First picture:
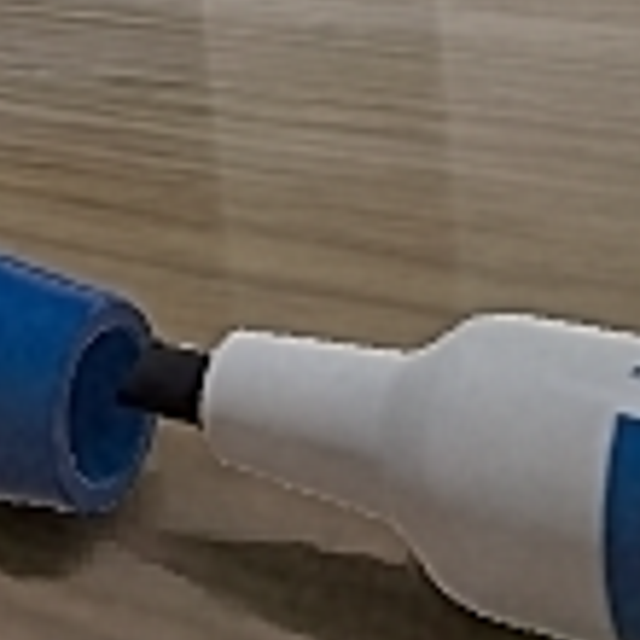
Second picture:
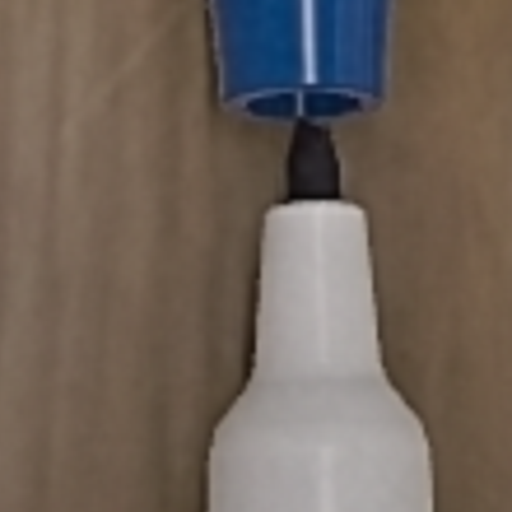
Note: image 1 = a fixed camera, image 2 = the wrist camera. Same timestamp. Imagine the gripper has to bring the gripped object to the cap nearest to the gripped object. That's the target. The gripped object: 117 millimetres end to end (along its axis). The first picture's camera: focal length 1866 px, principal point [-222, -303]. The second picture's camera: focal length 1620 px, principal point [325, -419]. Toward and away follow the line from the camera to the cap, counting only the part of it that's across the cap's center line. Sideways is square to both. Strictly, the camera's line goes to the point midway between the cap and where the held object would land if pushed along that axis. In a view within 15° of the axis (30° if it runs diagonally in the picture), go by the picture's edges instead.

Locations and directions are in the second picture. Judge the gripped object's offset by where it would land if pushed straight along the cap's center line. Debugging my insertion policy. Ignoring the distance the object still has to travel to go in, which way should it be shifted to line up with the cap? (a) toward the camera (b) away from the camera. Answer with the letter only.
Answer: b
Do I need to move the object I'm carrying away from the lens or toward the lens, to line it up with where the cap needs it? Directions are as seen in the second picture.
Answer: I need to move it away from the lens.
